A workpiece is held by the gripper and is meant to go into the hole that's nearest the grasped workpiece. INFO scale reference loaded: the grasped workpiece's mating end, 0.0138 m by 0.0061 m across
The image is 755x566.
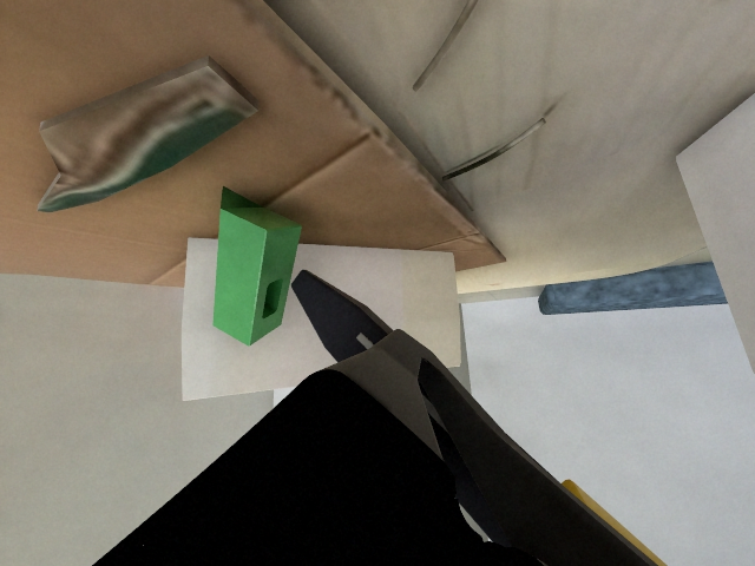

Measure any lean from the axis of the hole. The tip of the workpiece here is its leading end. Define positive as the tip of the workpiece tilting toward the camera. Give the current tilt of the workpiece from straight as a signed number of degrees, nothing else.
-2
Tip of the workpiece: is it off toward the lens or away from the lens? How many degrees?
Away from the lens, 2°
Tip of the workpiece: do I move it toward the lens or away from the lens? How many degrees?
Toward the lens, 2°
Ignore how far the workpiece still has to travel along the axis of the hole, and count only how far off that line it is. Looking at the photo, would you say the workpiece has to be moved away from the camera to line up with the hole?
Yes
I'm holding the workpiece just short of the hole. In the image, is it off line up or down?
up
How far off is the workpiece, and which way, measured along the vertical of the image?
11.3 mm toward the top
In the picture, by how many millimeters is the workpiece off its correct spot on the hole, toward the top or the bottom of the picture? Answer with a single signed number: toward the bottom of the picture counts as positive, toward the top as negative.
-11.3 mm
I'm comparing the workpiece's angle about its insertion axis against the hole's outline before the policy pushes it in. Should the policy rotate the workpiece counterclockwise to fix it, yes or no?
Yes.
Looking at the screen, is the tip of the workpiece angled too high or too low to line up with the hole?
Too high
